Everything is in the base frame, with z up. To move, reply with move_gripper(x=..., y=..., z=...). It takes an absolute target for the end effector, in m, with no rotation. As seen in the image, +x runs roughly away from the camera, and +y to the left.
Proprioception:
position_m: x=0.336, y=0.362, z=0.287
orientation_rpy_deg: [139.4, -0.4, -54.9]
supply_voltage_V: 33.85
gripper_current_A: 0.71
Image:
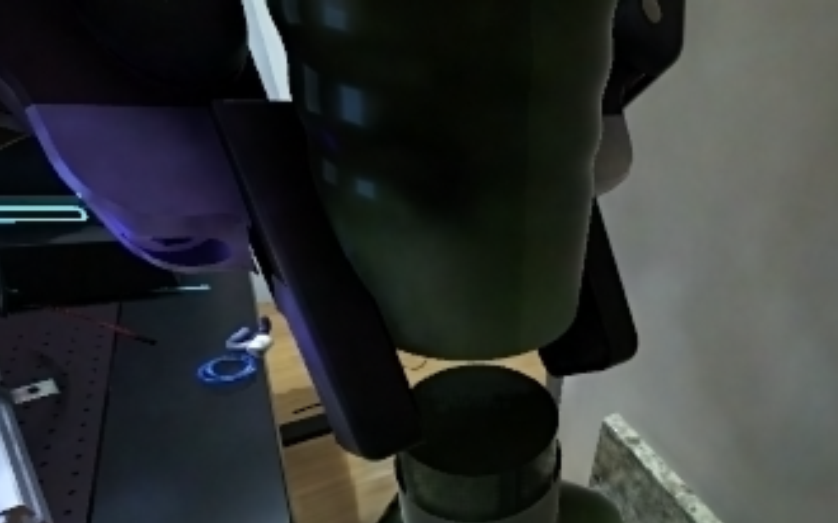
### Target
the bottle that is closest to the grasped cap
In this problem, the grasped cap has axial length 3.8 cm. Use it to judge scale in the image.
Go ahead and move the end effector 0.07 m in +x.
move_gripper(x=0.406, y=0.362, z=0.287)

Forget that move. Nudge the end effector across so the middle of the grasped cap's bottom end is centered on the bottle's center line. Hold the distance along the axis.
move_gripper(x=0.335, y=0.361, z=0.287)

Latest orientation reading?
[139.4, -0.4, -54.9]
